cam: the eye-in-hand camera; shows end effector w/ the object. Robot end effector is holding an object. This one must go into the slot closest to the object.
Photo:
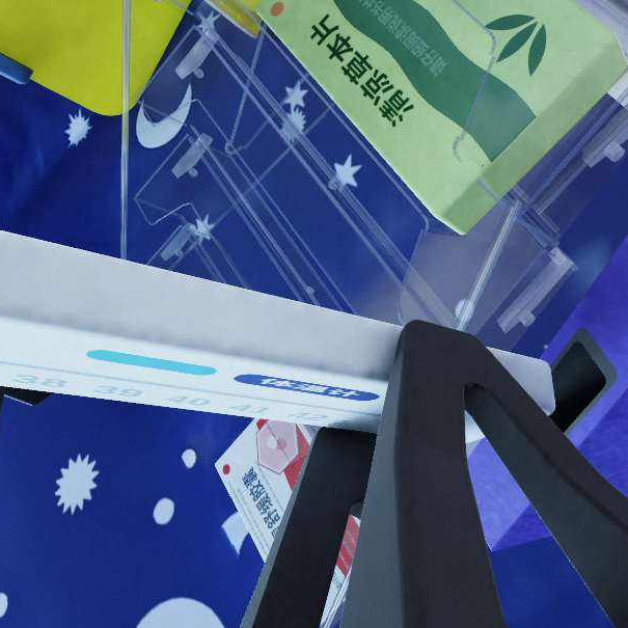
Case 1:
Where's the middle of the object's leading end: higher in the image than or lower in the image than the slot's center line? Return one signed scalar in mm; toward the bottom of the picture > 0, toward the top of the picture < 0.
-1
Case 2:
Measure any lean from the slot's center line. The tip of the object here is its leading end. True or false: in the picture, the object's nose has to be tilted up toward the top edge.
True
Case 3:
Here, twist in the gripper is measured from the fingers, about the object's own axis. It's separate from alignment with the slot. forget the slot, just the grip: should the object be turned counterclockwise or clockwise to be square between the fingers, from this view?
counterclockwise
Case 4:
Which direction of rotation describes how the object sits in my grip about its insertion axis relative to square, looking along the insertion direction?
Clockwise
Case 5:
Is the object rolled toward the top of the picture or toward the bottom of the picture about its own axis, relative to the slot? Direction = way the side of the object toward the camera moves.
down
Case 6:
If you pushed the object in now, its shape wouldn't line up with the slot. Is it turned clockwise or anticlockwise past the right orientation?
It's turned clockwise past it.
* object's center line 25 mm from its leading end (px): (408, 389)
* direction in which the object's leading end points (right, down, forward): [0.78, 0.23, 0.58]
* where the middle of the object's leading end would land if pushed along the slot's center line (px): (548, 403)
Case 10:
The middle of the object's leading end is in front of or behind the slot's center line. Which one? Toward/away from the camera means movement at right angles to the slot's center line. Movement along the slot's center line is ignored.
behind
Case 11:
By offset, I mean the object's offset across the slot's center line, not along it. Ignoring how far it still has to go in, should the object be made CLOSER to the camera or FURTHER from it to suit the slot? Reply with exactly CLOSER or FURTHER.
CLOSER
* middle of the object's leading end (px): (511, 407)
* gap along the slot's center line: 10 mm
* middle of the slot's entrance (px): (555, 406)
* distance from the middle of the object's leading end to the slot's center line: 2 mm
